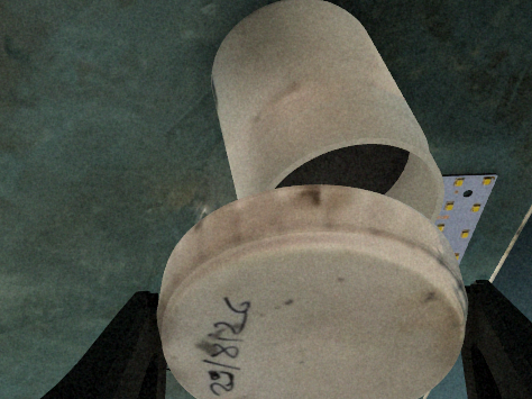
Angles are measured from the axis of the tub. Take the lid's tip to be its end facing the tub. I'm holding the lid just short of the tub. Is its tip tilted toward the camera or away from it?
Away from the camera.

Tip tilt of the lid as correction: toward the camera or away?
As correction, the tip should be tilted 4° toward the camera.

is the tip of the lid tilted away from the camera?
yes

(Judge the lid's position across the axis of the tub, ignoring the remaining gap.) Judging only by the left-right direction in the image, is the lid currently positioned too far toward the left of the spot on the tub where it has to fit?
Yes

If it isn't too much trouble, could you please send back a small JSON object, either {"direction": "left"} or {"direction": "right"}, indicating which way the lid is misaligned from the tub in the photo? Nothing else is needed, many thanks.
{"direction": "left"}

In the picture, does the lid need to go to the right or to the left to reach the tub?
It needs to go to the right.

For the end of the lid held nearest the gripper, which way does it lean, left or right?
left

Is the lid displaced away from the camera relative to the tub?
No

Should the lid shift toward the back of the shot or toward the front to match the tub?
Toward the back

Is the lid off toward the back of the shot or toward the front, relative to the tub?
Toward the front
